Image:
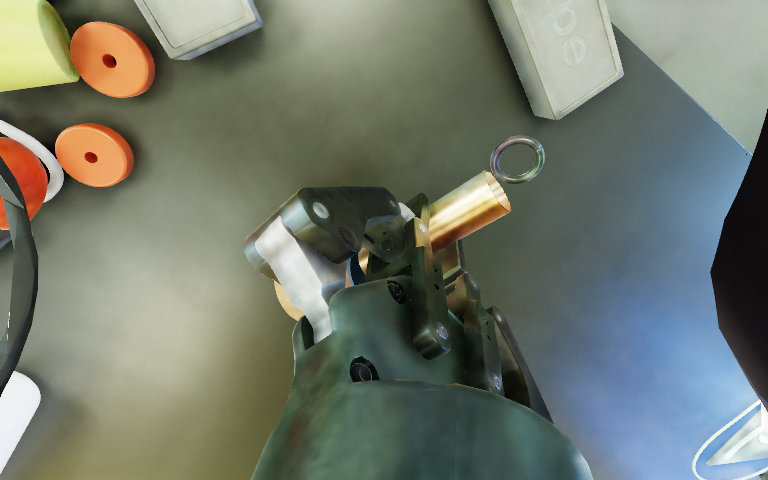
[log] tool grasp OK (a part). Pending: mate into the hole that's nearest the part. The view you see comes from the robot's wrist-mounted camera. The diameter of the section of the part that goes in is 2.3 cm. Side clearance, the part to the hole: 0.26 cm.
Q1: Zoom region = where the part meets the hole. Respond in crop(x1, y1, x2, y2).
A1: crop(250, 150, 490, 390)
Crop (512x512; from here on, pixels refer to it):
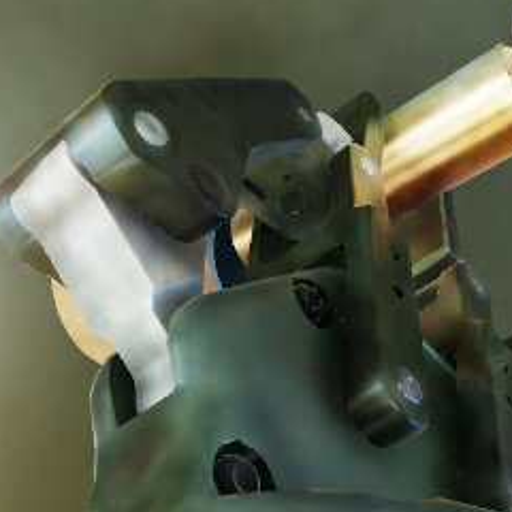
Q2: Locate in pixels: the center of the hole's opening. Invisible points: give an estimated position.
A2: (243, 256)
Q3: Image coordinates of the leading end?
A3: (261, 244)
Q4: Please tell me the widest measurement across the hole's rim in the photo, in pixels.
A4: 103 px
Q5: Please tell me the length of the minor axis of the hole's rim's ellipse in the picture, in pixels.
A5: 56 px
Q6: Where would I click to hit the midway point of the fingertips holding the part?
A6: (378, 157)
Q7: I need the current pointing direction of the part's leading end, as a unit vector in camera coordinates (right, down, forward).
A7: [-0.73, 0.45, 0.52]
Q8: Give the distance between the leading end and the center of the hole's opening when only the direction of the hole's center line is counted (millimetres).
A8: 4.1 mm
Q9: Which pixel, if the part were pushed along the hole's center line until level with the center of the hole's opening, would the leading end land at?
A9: (248, 245)
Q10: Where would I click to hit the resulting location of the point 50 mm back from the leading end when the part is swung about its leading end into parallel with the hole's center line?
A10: (433, 218)
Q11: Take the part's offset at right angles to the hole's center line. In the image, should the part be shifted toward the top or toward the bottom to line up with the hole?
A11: Toward the bottom
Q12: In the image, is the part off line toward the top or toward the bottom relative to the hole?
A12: Toward the top
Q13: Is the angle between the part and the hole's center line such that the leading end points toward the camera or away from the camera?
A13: away
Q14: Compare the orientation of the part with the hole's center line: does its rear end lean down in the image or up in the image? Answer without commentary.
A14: up
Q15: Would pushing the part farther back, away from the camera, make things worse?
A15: Yes
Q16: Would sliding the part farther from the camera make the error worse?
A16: Yes
